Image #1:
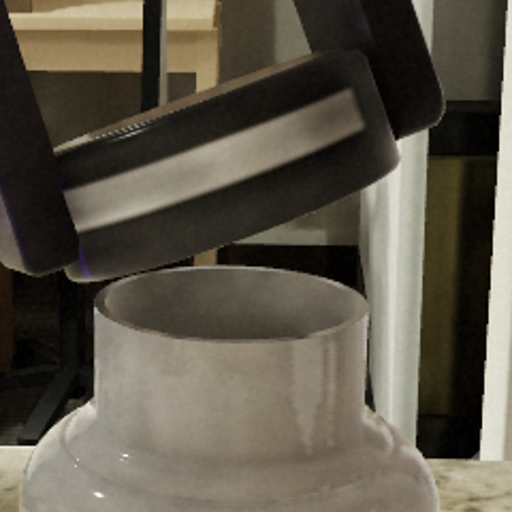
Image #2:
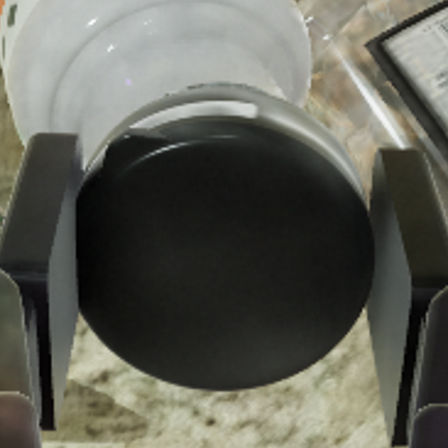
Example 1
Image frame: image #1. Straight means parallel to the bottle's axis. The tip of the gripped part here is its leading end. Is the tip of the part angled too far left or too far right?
Too far right

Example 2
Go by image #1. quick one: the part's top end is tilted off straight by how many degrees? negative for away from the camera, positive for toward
-7°

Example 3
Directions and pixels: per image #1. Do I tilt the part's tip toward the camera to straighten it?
No.
